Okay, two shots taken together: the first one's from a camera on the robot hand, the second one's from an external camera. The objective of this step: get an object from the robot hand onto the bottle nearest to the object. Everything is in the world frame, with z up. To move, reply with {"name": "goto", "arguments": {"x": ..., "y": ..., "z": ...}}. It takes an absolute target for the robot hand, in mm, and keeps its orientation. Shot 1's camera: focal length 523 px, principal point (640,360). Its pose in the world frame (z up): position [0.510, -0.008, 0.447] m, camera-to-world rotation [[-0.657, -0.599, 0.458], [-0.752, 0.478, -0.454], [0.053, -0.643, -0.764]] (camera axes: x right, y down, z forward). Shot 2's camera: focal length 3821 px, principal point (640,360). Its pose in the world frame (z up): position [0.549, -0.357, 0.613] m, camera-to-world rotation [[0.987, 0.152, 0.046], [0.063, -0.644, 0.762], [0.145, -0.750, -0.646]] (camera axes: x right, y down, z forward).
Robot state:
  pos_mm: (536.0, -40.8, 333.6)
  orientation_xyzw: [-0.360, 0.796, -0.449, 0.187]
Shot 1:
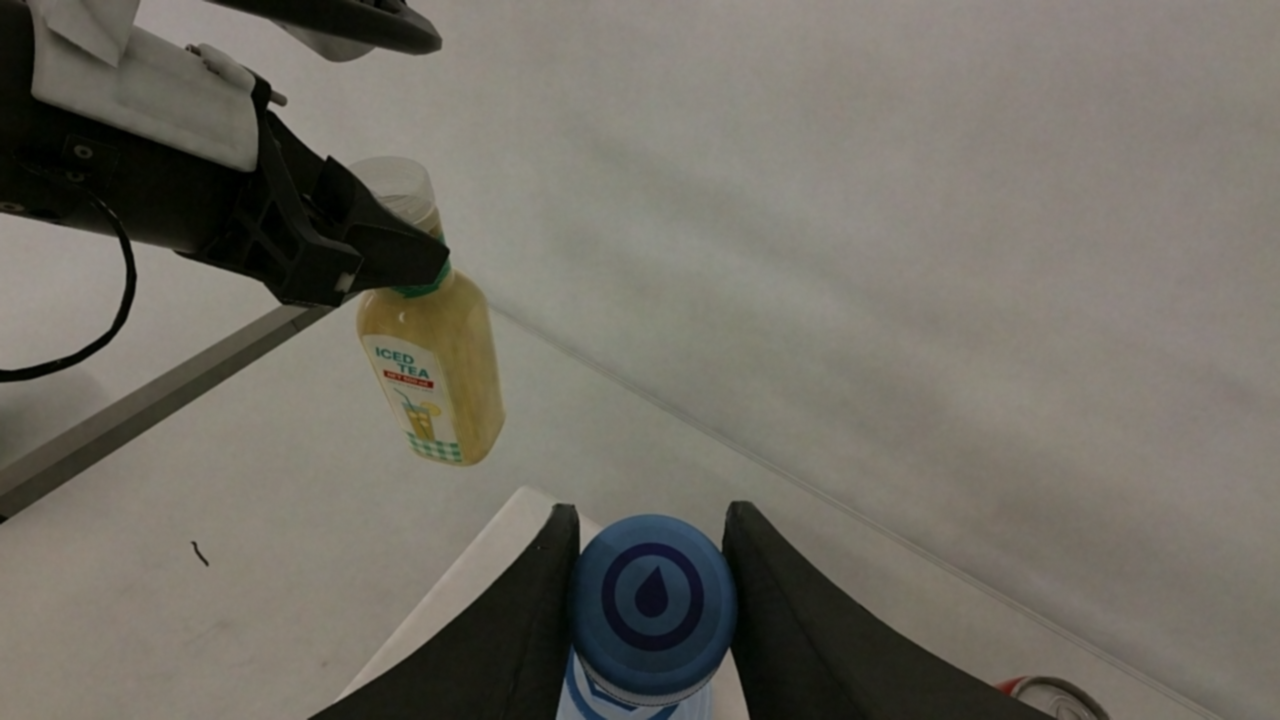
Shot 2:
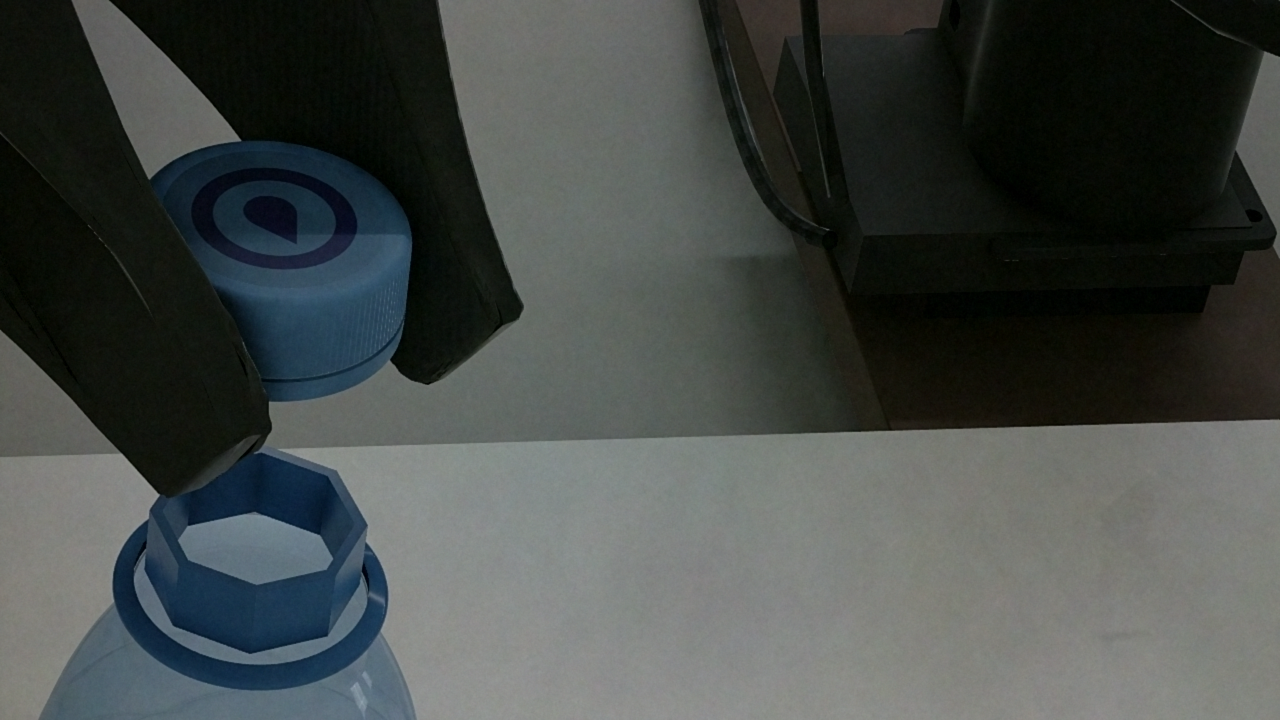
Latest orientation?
[-0.360, 0.796, -0.449, 0.187]

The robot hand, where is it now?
(536.0, -40.8, 333.6)

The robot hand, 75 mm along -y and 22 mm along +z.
{"name": "goto", "arguments": {"x": 536.0, "y": -115.8, "z": 355.6}}
